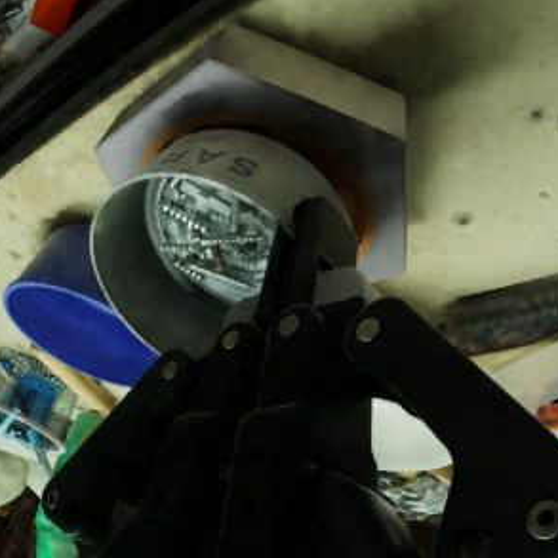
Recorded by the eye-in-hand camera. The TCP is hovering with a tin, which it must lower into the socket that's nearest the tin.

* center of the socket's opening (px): (252, 214)
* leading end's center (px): (244, 234)
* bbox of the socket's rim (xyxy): [147, 123, 364, 282]
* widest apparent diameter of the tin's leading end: 226 px
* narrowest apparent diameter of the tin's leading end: 171 px
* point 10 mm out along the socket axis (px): (246, 234)
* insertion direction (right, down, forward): [0.21, -0.66, 0.72]
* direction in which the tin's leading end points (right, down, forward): [0.35, -0.44, 0.82]
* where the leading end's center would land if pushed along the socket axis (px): (251, 212)
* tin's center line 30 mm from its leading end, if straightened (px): (222, 303)
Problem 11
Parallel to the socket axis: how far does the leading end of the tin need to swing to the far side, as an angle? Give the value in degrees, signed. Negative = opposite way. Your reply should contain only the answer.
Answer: -11
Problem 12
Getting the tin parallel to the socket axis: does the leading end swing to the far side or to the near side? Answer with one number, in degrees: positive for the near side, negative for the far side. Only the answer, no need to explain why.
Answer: 11
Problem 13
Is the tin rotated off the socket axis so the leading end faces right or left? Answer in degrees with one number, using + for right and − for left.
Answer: 12
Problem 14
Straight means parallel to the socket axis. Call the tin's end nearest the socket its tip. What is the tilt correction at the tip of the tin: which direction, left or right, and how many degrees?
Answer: Left, 12°
